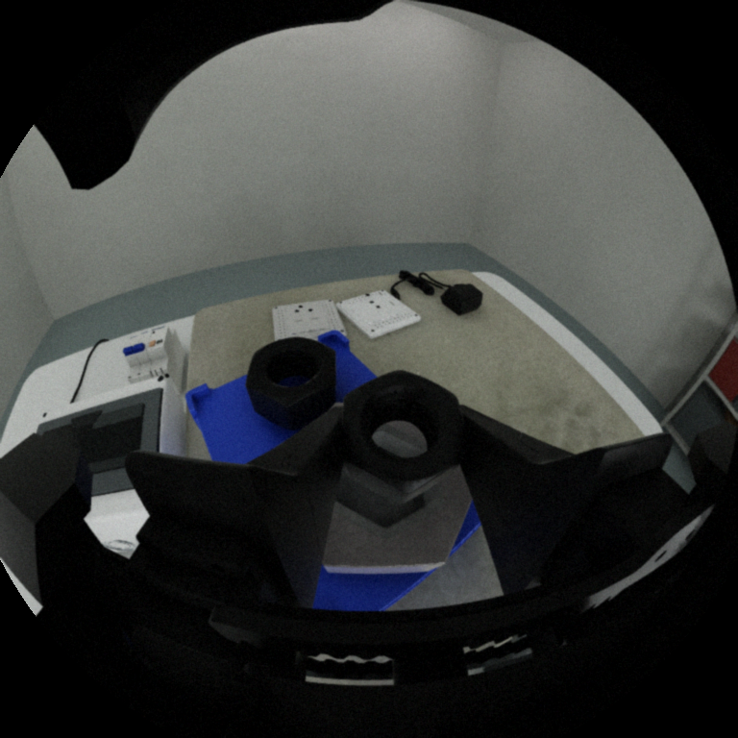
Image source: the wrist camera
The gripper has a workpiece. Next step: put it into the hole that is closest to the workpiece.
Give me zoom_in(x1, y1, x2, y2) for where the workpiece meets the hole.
zoom_in(270, 380, 480, 590)
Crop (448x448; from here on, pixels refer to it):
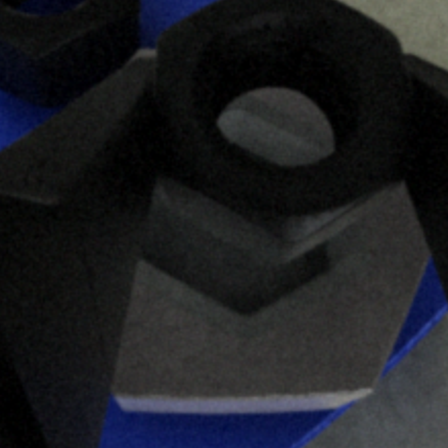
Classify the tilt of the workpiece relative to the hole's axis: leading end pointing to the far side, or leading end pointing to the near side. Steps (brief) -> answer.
Leading end at [271, 149]
20 mm back along its center line: [282, 108]
If it were straight, that would be at [289, 90]
The difference has a component of 18.1 px to the near side
At about 4.8 px/mm, that's 18.1 / 4.8 = 3.8 mm
Its rear end leans asin(3.8 / 20) = 11° that way, so its leading end points to the far side
=> Far side
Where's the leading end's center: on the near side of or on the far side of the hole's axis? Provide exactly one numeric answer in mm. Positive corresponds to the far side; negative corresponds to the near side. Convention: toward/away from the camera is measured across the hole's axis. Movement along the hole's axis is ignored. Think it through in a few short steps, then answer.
Leading end at [271, 149], hole at [241, 204]
Gap along the axis ≈ 18.9 mm
Pushed straight in, it lands at [258, 190]
Its miss has a component of 17.7 px to the far side
Scale that way ≈ 4.03 px/mm
Offset = 17.7 / 4.03 = 4.4 mm
=> +4.4
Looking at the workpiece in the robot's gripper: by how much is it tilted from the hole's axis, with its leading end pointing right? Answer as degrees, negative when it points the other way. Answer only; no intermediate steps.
+1
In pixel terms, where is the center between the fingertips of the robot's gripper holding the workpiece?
[264, 83]
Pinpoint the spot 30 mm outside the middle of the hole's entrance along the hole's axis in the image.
[261, 134]
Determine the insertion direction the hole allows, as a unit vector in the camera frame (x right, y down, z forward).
[-0.07, 0.71, 0.70]
